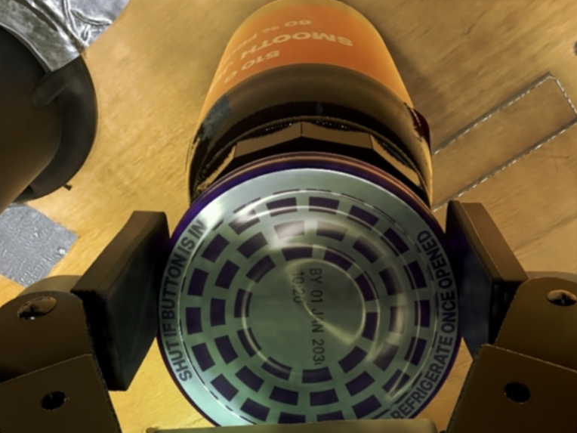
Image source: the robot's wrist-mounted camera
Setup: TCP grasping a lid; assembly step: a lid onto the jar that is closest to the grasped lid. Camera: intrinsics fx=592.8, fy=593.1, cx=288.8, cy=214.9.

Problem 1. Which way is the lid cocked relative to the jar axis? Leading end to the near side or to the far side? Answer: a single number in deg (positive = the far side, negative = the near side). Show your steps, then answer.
If it were straight, the lid would be seen about 40° from end-on
It's seen about 20° from end-on
Its rear end leans 40 - 20 = 20° to the near side, so its leading end points to the far side
Answer: 20
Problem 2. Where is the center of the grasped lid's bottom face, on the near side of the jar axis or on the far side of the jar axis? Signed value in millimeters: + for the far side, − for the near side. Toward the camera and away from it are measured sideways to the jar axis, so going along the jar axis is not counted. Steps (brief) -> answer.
Leading end at (307, 302), jar at (310, 252)
Gap along the axis ≈ 13.8 mm
Pushed straight on, it lands at (307, 265)
Its miss has a component of 12.9 px to the far side
Scale that way ≈ 3.37 px/mm
Offset = 12.9 / 3.37 = 3.8 mm
Answer: 3.8
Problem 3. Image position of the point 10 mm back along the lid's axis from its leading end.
(307, 318)
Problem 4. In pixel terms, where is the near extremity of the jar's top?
(308, 135)
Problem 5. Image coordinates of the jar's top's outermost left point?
(184, 254)
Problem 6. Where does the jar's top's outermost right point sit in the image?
(437, 250)
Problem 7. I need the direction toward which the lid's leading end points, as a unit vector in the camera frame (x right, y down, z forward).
[0.04, -0.20, 0.98]
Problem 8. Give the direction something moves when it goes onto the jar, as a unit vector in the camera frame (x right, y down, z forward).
[0.02, -0.52, 0.85]
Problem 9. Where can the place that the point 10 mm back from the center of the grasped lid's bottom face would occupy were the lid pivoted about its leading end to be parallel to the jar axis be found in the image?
(308, 333)
